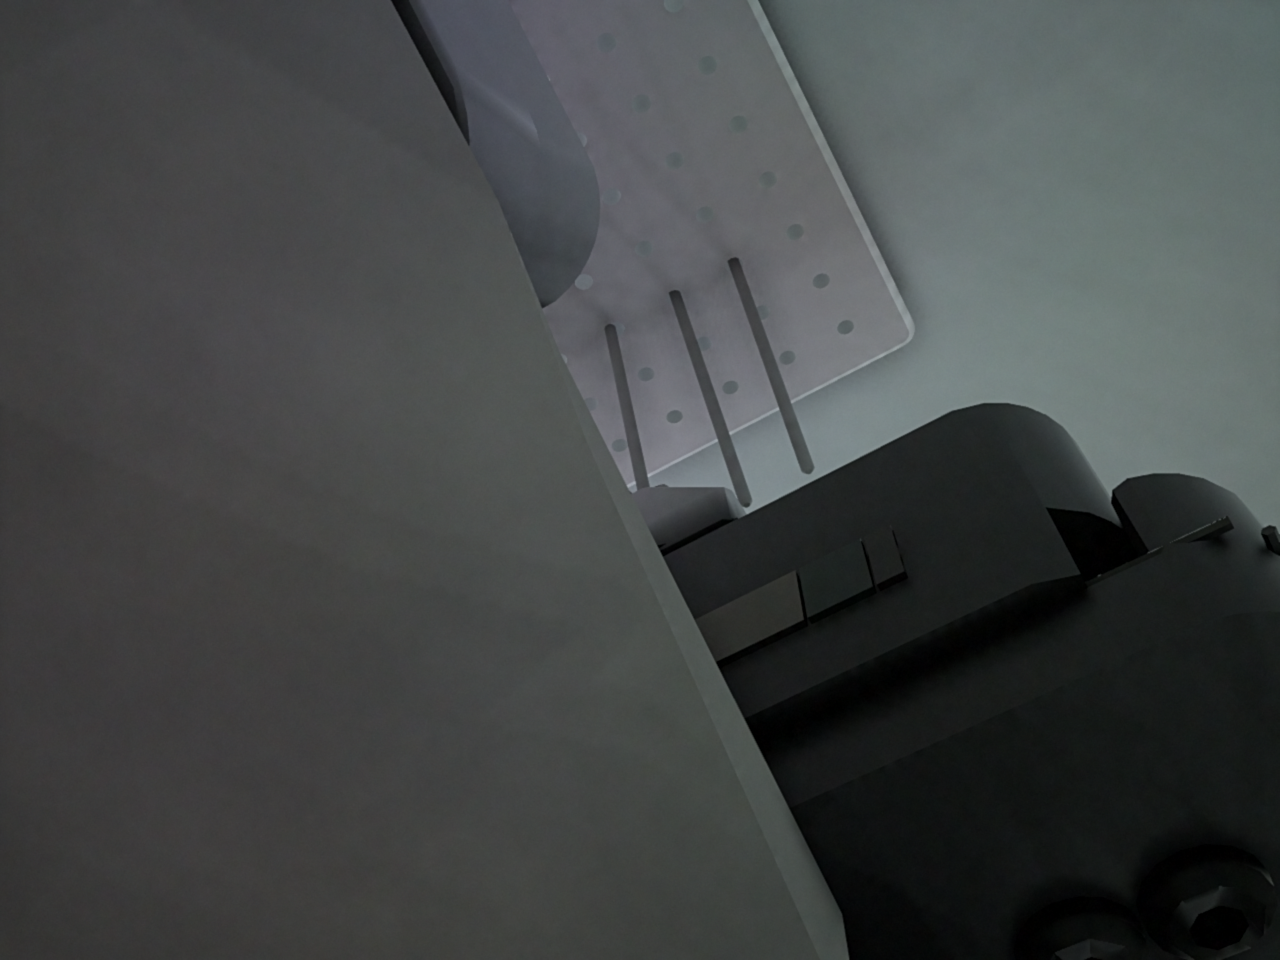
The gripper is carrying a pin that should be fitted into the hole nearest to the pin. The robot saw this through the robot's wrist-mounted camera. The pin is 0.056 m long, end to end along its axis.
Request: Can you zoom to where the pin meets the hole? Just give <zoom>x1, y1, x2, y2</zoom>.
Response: <zoom>510, 280, 700, 470</zoom>
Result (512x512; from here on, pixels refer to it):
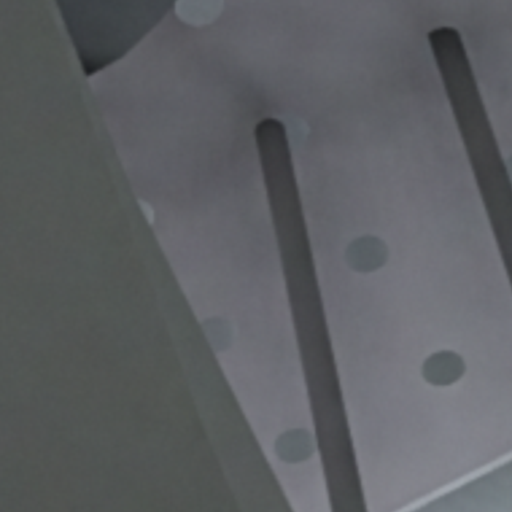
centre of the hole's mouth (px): (285, 133)
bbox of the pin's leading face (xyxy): [253, 112, 283, 137]
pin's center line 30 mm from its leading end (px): (340, 471)
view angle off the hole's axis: 35 deg
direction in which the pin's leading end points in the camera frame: [-0.13, -0.64, 0.76]
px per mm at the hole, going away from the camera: 15.0
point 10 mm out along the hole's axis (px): (309, 239)
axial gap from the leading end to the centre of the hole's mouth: 0.6 mm
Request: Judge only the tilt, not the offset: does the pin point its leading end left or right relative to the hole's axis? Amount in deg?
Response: right, 1 deg
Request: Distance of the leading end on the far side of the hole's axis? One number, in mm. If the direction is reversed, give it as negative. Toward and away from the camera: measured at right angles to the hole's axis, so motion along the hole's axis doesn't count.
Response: -1.2
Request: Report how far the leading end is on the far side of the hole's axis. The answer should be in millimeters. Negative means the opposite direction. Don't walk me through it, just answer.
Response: -1.2
